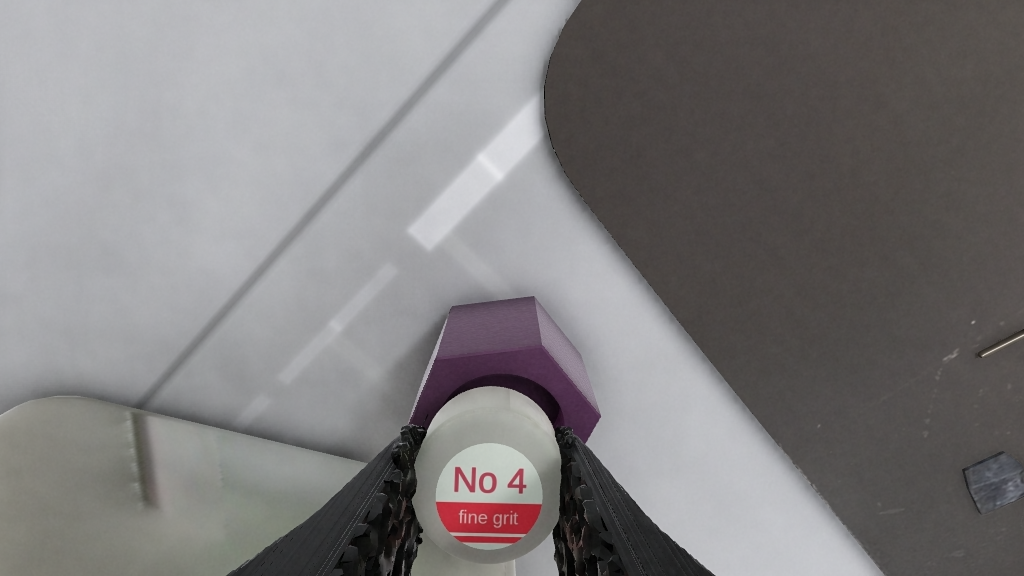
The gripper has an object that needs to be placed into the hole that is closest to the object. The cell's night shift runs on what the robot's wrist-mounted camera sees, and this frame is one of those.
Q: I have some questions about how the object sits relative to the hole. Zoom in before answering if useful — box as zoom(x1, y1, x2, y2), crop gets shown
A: zoom(310, 256, 630, 576)
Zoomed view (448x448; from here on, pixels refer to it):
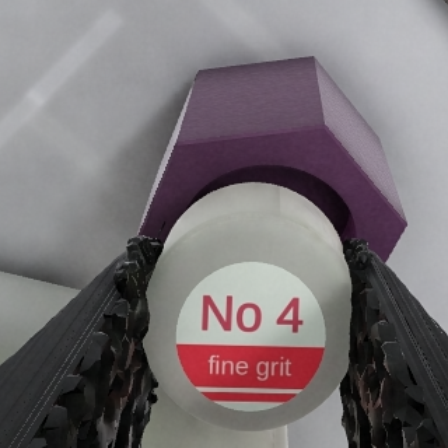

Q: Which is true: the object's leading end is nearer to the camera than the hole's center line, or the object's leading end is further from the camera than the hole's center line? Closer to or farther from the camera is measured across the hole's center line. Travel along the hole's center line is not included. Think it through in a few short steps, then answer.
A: Leading end at (253, 275), hole at (267, 242)
Gap along the axis ≈ 12.1 mm
Pushed straight in, it lands at (255, 229)
Its miss has a component of 12.9 px nearer to the camera
Scale that way ≈ 4.64 px/mm
Offset = 12.9 / 4.64 = 2.8 mm
Answer: Nearer

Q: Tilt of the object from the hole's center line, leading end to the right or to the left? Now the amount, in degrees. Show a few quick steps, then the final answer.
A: Leading end at (253, 275)
10 mm back along its center line: (251, 301)
If it were straight, that would be at (251, 322)
The difference has a component of 0.0 px to the right
At about 6.86 px/mm, that's 0.0 / 6.86 = 0.0 mm
Its tail end leans asin(0.0 / 10) = 0° that way
Answer: 0 degrees

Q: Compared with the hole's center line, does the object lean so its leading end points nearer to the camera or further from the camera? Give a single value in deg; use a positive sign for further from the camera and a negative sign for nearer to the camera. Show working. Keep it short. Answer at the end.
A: If it were straight, the object would be seen about 40° from end-on
It's seen about 21° from end-on
Its tail end leans 40 - 21 = 19° nearer to the camera, so its leading end points further from the camera
Answer: 19

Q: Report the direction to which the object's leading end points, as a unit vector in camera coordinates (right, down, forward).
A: [-0.02, -0.01, 1.00]

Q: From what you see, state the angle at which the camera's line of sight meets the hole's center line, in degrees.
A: 37 degrees

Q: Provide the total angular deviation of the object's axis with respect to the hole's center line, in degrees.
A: 19 degrees

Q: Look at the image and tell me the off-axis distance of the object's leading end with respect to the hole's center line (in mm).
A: 3.6 mm
